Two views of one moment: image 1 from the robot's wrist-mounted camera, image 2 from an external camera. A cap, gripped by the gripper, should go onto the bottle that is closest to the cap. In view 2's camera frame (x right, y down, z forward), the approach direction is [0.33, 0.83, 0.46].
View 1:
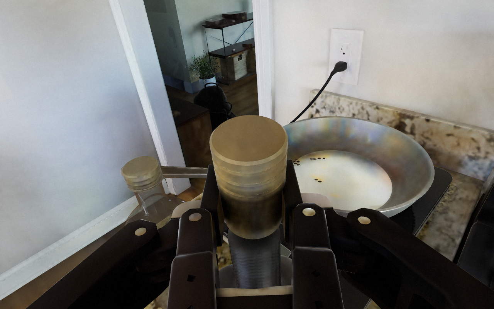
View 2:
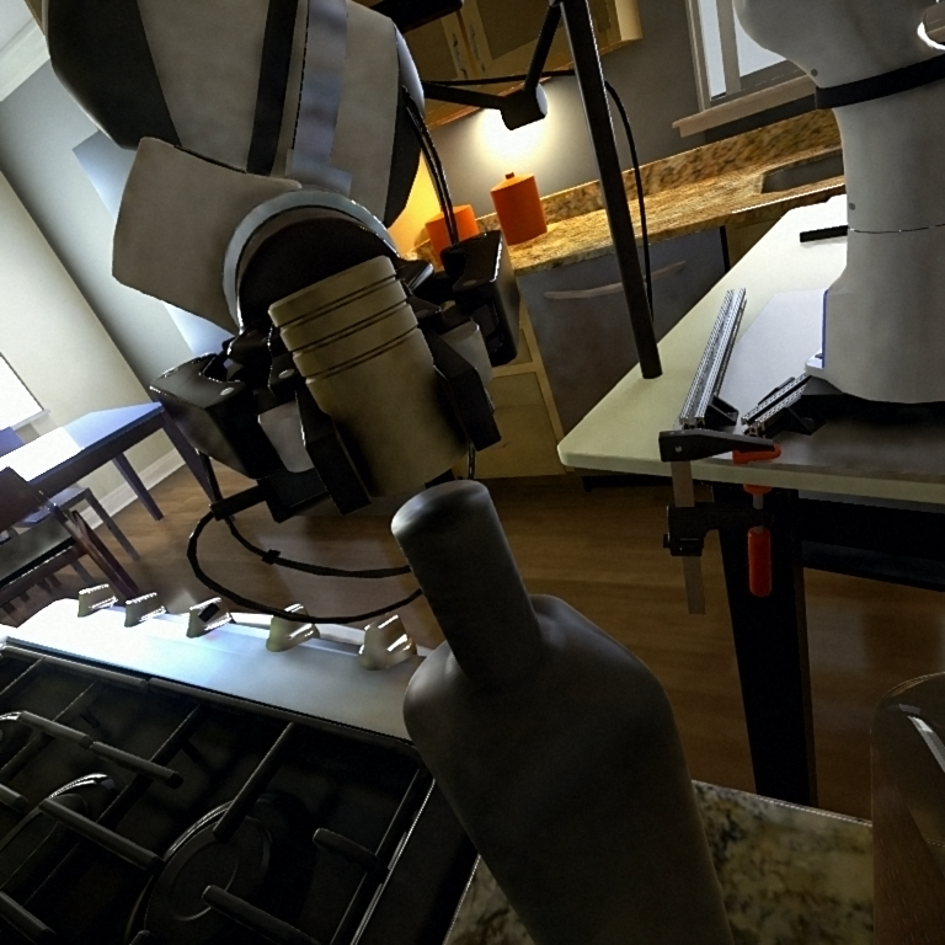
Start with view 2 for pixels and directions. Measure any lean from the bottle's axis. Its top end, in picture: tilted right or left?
left

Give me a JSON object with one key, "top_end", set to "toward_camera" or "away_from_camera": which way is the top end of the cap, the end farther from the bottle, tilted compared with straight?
{"top_end": "away_from_camera"}

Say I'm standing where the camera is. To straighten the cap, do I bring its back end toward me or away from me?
Toward
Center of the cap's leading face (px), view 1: x=253, y=213
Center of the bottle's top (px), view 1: x=253, y=233
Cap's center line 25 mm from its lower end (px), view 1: x=251, y=180
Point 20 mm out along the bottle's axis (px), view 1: x=251, y=206
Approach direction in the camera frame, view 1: [0.08, 0.82, 0.57]
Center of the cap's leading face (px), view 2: x=417, y=467
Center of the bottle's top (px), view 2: x=439, y=509
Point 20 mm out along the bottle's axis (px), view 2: x=412, y=448
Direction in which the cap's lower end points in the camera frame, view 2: [0.39, 0.86, 0.34]
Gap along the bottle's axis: 15 mm
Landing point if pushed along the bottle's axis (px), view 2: x=437, y=511
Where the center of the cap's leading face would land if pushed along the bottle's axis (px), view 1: x=255, y=232
